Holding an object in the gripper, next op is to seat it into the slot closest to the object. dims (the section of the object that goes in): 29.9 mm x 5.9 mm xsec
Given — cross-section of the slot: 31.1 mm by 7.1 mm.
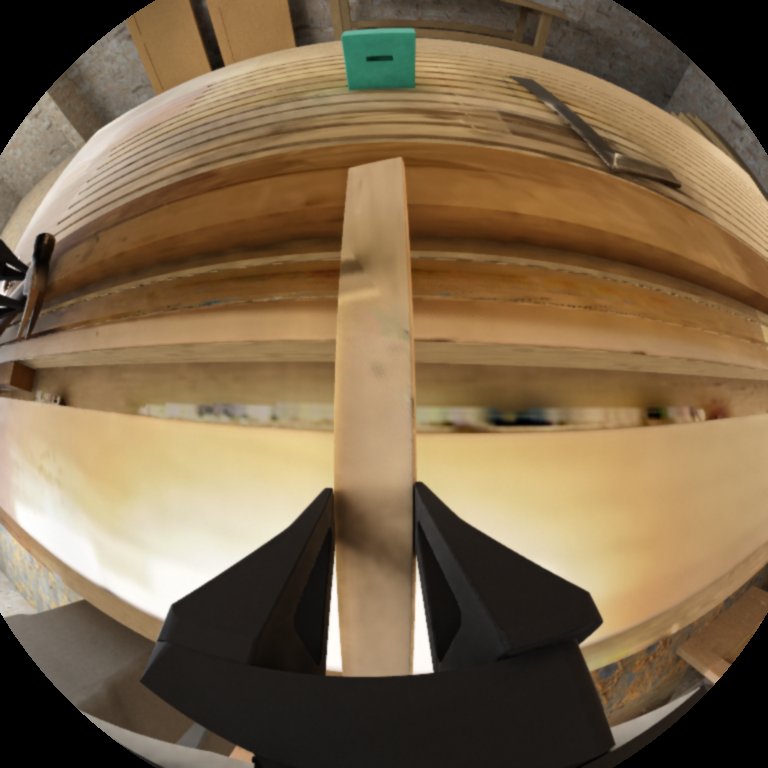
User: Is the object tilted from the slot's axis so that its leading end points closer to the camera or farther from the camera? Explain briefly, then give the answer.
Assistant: Leading end at (376, 165)
50 mm back along its center line: (375, 231)
If it were straight, that would be at (373, 228)
The difference has a component of 3.7 px farther from the camera
At about 1.44 px/mm, that's 3.7 / 1.44 = 2.6 mm
Its rear end leans asin(2.6 / 50) = 3° that way, so its leading end points closer to the camera
=> closer

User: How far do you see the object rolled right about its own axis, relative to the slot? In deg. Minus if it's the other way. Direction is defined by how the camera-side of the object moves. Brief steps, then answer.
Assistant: Across its leading end, its midline runs from (350, 171) to (403, 159)
Matched to the slot, that would run from (348, 166) to (403, 164)
So it's rolled about 14° left
=> -14

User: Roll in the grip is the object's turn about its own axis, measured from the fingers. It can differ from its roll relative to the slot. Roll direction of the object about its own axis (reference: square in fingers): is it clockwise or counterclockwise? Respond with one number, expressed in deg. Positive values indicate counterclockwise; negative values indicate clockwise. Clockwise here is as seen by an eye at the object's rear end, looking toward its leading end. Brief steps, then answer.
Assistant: Across its leading end, its midline runs from (350, 171) to (403, 159)
Square in the fingers, that would run from (348, 165) to (403, 166)
So it's rolled about 19° counterclockwise
=> 19

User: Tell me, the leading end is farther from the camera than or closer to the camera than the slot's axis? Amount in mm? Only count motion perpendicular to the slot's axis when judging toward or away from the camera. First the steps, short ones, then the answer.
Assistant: Leading end at (376, 165), slot at (379, 58)
Gap along the axis ≈ 260.9 mm
Pushed straight in, it lands at (381, 51)
Its miss has a component of 6.7 px closer to the camera
Scale that way ≈ 0.7 px/mm
Offset = 6.7 / 0.7 = 9.6 mm
=> 9.6 mm closer

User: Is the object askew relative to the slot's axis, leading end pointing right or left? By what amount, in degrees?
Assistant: 1° left

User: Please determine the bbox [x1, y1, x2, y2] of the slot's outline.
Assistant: [365, 55, 393, 61]

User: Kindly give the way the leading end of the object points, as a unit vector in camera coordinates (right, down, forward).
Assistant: [-0.01, -0.98, 0.19]

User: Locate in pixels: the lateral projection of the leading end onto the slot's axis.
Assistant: (372, 177)
